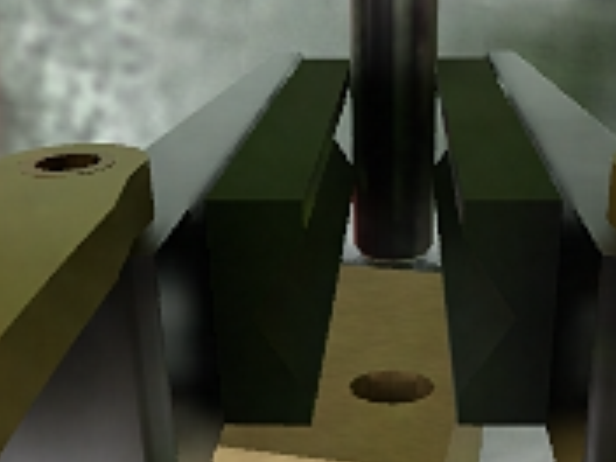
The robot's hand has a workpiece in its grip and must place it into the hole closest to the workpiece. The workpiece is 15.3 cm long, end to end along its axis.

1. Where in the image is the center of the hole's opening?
(391, 386)
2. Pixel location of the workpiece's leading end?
(393, 252)
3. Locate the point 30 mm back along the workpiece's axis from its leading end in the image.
(393, 64)
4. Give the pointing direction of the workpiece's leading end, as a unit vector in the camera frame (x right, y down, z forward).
[0.00, 0.91, 0.41]
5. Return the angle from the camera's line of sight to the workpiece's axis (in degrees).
65 degrees
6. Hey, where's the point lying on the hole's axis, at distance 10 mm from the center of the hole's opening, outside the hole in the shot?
(392, 334)
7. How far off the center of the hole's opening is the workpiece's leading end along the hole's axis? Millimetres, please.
25.3 mm
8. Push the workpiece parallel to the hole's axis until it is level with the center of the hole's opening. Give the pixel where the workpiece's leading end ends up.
(392, 391)
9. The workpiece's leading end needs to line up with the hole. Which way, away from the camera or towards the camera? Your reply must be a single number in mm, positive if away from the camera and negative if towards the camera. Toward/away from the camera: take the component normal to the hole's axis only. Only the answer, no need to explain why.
1.5
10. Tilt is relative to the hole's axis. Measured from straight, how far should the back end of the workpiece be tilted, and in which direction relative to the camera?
3°, away from the camera
